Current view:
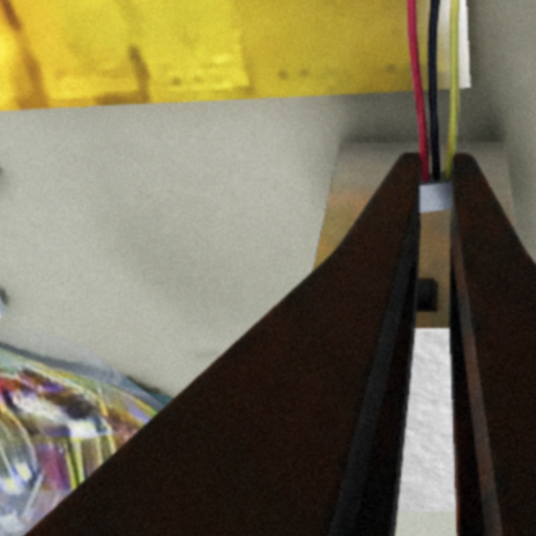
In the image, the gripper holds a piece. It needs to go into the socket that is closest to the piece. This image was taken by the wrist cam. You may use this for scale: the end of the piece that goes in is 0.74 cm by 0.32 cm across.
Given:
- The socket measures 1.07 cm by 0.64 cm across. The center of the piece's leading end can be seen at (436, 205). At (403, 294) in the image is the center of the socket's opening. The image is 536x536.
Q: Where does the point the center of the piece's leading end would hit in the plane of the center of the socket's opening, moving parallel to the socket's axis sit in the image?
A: (436, 292)
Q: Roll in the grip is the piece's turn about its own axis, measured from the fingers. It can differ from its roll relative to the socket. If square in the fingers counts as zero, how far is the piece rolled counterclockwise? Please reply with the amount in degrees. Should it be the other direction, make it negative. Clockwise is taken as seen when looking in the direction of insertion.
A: 11.1
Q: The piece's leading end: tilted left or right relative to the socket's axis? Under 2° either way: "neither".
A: neither
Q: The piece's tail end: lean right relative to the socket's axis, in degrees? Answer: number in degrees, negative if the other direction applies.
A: 0.8
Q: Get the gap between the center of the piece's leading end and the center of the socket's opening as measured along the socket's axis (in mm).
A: 20
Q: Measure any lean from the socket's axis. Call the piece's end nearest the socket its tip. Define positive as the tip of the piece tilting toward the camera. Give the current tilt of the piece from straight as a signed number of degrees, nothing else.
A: -4.7
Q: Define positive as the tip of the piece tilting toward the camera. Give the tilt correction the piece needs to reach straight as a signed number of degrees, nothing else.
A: 4.7
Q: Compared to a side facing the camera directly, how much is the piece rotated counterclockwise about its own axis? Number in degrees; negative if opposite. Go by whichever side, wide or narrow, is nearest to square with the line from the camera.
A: 10.1
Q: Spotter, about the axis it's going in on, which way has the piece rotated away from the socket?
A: Counterclockwise
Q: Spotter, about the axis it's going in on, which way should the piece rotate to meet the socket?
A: Clockwise
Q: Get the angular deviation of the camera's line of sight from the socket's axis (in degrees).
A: 41.5
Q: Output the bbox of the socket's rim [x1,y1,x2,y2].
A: [373, 280, 433, 309]
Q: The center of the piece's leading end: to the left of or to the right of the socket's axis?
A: Right
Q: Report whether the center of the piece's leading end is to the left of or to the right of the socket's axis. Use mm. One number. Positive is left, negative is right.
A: -6
